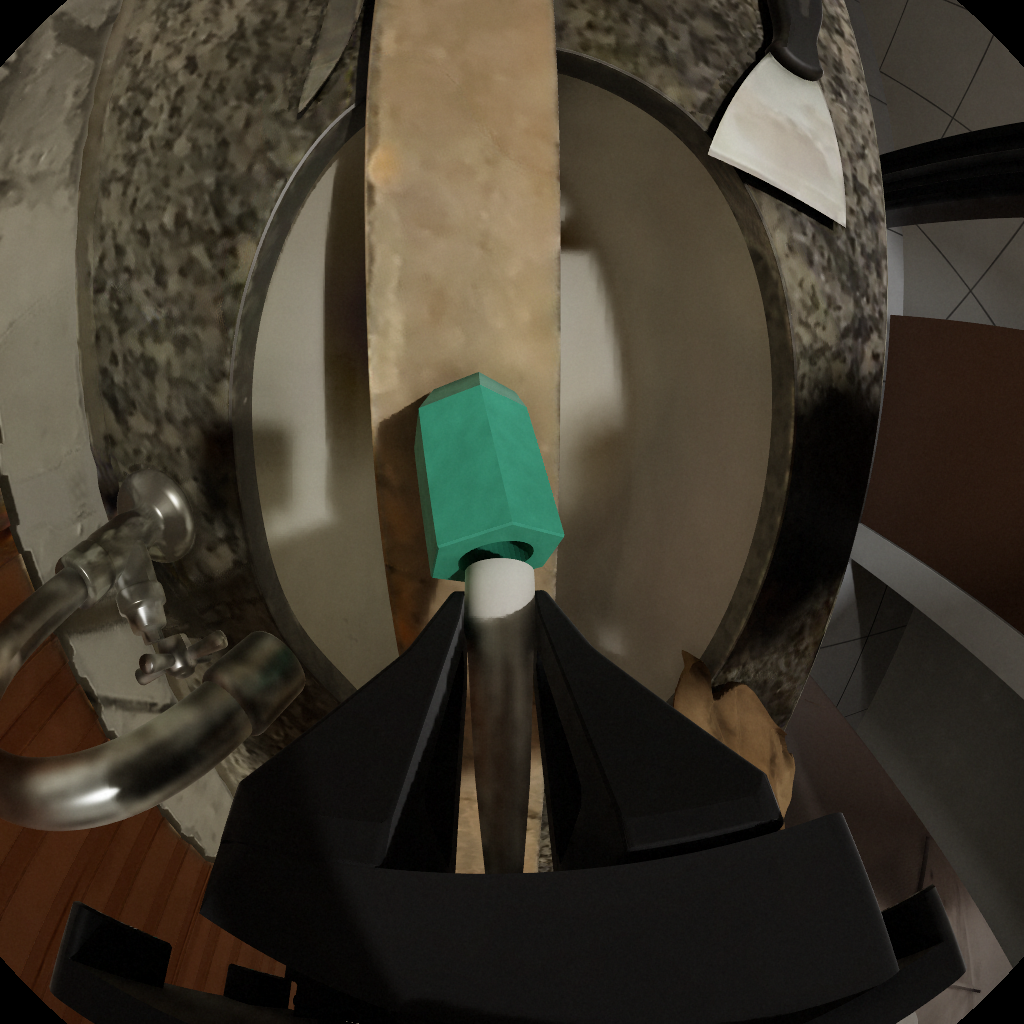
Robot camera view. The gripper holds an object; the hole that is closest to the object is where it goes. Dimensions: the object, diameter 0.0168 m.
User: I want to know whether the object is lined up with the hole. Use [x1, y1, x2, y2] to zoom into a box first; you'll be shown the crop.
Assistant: [290, 420, 660, 790]
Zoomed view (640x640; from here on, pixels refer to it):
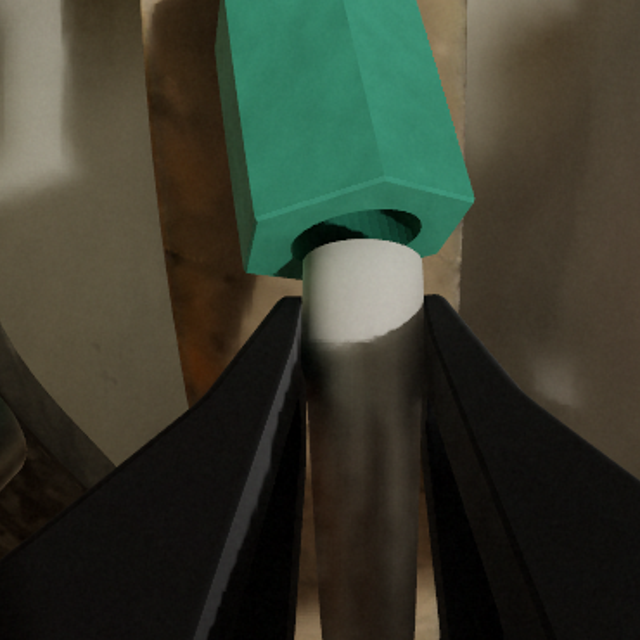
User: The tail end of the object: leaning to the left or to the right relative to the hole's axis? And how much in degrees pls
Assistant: left, 10°
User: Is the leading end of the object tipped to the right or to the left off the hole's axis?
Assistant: right
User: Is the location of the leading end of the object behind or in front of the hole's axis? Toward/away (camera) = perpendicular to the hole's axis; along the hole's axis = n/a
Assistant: behind
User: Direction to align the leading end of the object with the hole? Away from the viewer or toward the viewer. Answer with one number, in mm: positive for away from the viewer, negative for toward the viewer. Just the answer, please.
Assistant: -2.2
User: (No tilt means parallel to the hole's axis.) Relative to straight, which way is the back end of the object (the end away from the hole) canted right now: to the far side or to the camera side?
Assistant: Camera side
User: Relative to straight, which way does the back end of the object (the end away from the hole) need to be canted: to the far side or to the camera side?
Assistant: Far side
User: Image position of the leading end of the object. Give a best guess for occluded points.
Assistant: [362, 265]
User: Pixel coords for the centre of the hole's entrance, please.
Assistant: [356, 239]
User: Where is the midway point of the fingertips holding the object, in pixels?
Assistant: [362, 328]
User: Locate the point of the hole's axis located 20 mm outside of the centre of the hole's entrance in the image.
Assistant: [386, 376]
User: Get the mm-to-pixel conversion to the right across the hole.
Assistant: 7.1
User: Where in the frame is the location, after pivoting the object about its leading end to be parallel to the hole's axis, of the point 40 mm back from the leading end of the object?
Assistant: [425, 547]
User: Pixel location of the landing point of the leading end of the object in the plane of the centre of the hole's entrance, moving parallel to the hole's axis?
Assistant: [358, 245]
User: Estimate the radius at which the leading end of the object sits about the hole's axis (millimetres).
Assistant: 2.2 mm
